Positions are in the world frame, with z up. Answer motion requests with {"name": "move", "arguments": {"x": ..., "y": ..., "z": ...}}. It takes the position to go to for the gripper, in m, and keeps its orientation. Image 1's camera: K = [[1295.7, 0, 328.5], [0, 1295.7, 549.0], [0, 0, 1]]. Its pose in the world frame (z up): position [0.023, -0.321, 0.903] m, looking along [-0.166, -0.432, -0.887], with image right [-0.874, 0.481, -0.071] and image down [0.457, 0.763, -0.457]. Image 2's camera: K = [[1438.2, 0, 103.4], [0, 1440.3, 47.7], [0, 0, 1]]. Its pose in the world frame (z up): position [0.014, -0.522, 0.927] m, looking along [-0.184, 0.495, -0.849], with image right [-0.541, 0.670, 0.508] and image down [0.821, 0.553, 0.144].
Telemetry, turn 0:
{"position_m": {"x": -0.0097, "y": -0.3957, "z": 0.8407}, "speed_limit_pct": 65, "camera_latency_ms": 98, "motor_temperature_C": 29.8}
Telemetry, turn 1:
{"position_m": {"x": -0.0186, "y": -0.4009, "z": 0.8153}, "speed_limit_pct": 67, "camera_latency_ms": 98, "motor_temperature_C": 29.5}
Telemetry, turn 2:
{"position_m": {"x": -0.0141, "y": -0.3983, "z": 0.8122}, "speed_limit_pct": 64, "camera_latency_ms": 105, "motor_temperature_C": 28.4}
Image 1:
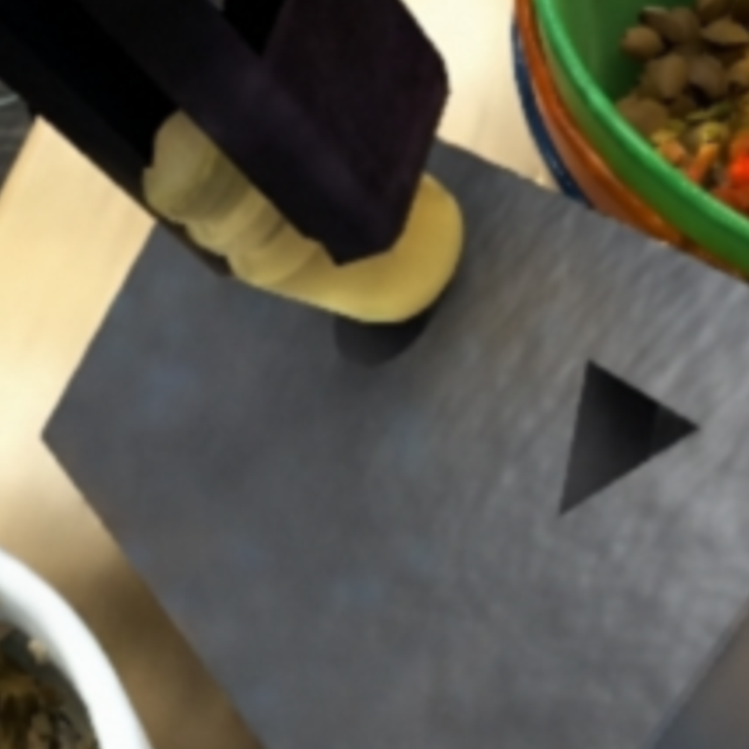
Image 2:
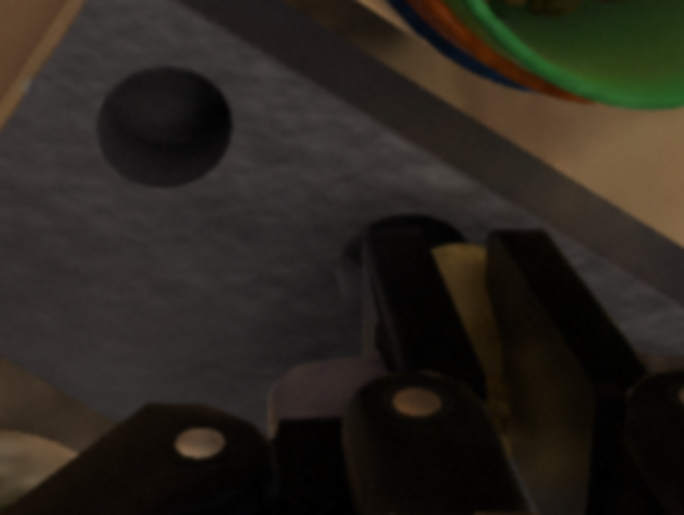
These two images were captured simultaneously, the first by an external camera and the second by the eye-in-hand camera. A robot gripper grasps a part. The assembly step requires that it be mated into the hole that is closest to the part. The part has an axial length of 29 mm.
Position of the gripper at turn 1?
{"x": -0.0186, "y": -0.4009, "z": 0.8153}
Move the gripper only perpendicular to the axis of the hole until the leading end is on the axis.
{"name": "move", "arguments": {"x": -0.0108, "y": -0.4008, "z": 0.8086}}
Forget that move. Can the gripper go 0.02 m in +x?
{"name": "move", "arguments": {"x": 0.0059, "y": -0.3983, "z": 0.8122}}
